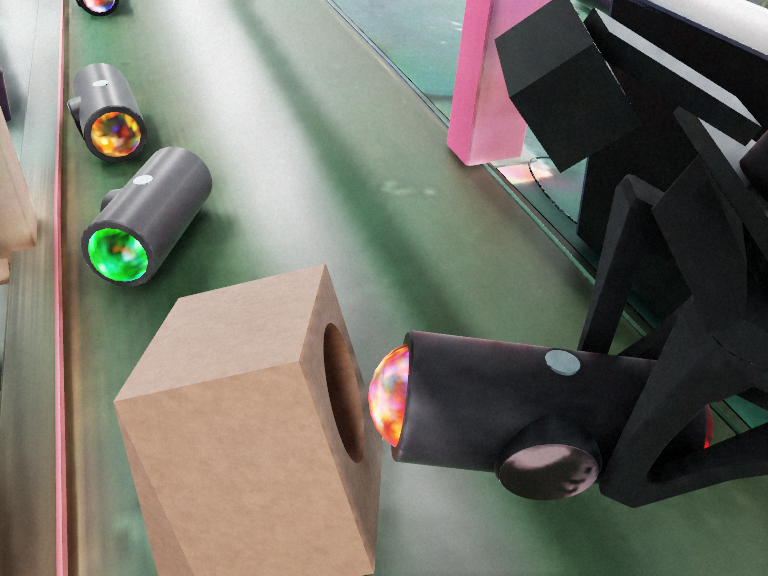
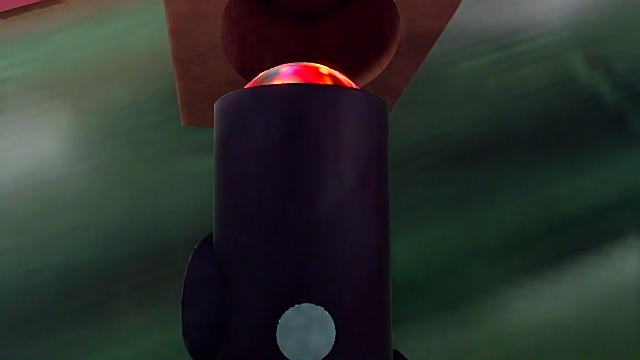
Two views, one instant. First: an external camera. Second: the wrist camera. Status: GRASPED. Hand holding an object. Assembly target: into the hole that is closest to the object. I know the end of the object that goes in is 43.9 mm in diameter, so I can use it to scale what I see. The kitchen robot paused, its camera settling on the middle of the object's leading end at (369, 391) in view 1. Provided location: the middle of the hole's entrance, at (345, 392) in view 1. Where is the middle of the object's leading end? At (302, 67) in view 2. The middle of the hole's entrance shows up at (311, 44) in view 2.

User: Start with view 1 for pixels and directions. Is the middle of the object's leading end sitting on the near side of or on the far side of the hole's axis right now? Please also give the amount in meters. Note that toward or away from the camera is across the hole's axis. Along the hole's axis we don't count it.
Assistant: Near side, 0.002 m

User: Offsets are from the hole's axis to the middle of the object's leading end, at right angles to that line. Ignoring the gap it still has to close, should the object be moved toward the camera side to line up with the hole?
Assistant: No

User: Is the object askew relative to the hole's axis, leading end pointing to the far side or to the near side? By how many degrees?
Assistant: Near side, 15°

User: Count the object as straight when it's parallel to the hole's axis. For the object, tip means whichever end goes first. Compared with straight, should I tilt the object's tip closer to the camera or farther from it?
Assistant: Farther from the camera.

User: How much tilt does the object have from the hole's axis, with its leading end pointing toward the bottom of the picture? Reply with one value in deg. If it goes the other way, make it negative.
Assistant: -18

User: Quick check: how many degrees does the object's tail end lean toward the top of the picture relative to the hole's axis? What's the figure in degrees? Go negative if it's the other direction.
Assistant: -18
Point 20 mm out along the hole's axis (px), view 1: (402, 380)
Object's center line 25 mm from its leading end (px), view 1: (443, 400)
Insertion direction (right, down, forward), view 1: [-0.97, 0.22, 0.14]
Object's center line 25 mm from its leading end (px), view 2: (302, 163)
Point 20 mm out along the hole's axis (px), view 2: (314, 103)
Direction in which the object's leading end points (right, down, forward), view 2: [-0.01, -1.00, 0.05]
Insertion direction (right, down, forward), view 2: [-0.05, -0.90, 0.44]
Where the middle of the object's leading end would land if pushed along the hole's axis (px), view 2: (301, 43)
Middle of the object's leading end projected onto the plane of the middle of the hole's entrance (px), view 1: (344, 396)
